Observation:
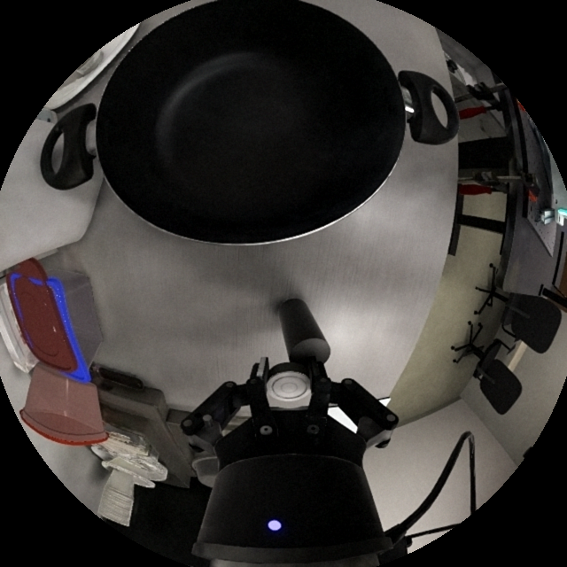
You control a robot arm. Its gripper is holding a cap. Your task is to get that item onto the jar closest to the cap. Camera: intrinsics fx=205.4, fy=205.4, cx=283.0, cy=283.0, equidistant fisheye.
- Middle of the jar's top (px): [310, 356]
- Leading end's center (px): [288, 377]
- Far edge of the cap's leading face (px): [293, 390]
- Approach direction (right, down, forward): [-0.13, -0.35, 0.93]
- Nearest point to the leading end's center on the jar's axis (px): [312, 362]
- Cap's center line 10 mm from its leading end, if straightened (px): [290, 385]
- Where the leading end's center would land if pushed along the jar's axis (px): [287, 370]

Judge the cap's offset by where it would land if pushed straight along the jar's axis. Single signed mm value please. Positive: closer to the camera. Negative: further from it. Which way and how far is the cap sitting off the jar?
-10.2

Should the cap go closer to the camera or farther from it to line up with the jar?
Closer

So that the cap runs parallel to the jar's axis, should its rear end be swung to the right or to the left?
Right

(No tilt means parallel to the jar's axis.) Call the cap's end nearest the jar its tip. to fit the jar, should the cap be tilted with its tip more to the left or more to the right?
left
